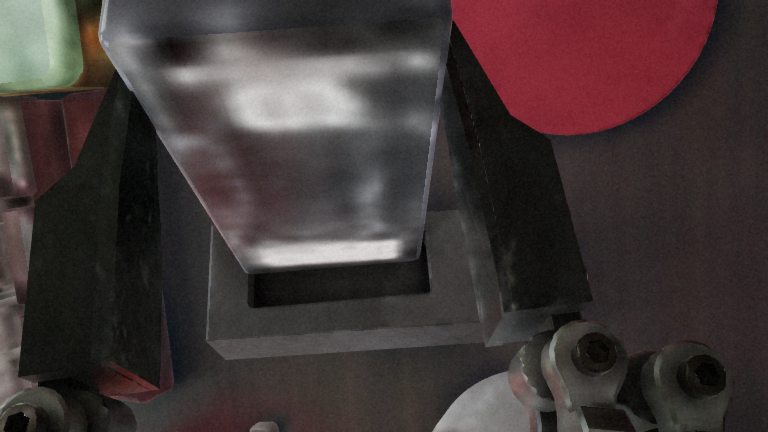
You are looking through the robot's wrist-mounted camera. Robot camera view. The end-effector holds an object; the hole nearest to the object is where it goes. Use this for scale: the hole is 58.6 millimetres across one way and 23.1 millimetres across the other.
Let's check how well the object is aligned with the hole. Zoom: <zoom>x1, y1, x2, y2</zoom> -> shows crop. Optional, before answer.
<zoom>70, 0, 490, 420</zoom>
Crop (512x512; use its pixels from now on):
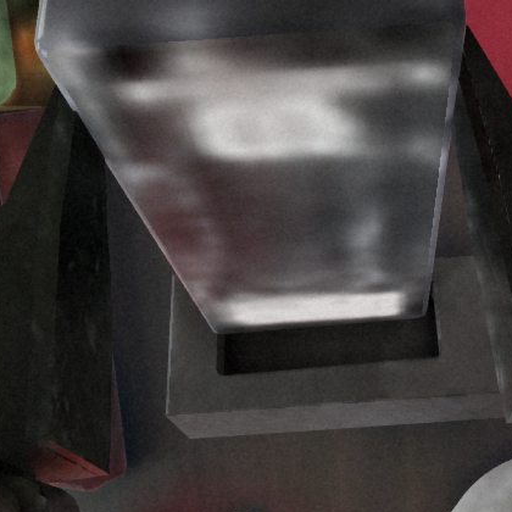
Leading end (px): (319, 296)
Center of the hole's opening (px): (328, 326)
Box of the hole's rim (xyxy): [216, 279, 443, 376]
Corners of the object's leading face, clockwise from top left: (216, 270), (419, 258), (425, 322), (215, 336)
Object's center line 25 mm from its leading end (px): (311, 257)
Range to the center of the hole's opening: 21.1 cm
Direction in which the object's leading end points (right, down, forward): [0.00, 0.40, 0.92]
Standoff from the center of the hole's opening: 10.1 mm
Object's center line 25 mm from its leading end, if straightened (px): (310, 254)
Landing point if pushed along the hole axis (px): (322, 311)
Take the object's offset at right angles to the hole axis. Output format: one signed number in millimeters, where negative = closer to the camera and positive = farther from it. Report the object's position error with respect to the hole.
4.6
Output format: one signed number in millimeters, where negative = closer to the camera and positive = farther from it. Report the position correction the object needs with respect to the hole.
-4.6
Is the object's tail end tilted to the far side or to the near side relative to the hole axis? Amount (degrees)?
1° to the near side
